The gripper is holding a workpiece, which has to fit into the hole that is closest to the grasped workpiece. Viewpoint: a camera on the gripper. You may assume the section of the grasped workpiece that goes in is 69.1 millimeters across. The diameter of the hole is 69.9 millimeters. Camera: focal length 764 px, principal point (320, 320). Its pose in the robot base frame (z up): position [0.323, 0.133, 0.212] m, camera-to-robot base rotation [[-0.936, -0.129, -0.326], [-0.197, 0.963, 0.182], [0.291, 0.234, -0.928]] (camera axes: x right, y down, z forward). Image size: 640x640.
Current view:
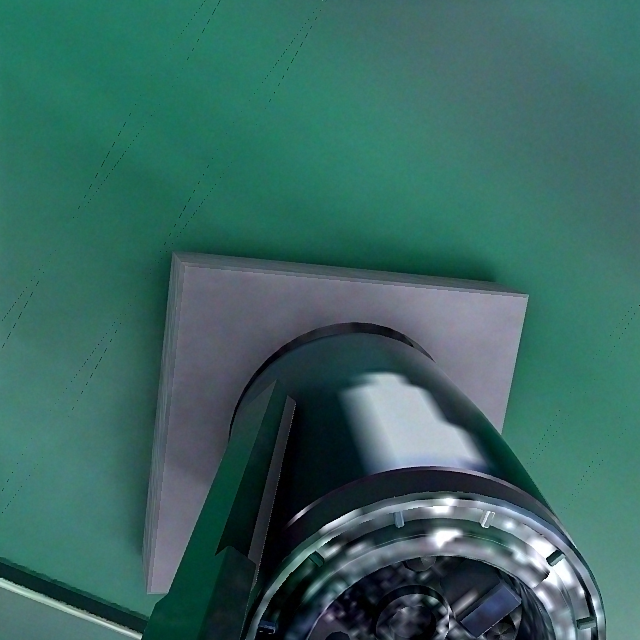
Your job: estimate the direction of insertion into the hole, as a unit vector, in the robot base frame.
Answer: [0.00, 0.00, -1.00]
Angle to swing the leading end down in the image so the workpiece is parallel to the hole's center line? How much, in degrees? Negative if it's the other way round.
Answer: 1
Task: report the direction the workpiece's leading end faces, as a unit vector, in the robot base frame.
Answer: [-0.18, -0.06, -0.98]
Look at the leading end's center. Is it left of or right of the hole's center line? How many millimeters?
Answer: 1 mm left
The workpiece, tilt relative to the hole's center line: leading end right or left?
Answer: right
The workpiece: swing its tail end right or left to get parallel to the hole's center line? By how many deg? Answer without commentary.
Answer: 11° right
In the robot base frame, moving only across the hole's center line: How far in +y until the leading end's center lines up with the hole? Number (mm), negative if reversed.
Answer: 0
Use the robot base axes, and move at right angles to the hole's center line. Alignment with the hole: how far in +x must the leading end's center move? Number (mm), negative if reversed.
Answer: -1
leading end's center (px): (350, 446)
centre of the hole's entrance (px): (345, 437)
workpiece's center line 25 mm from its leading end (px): (364, 487)
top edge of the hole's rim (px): (346, 322)
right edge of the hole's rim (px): (452, 424)
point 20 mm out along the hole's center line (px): (369, 465)
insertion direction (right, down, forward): [-0.29, -0.23, 0.93]
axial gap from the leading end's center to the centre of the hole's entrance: 7 mm
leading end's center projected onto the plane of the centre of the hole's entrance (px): (343, 438)
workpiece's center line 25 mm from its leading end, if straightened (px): (382, 484)
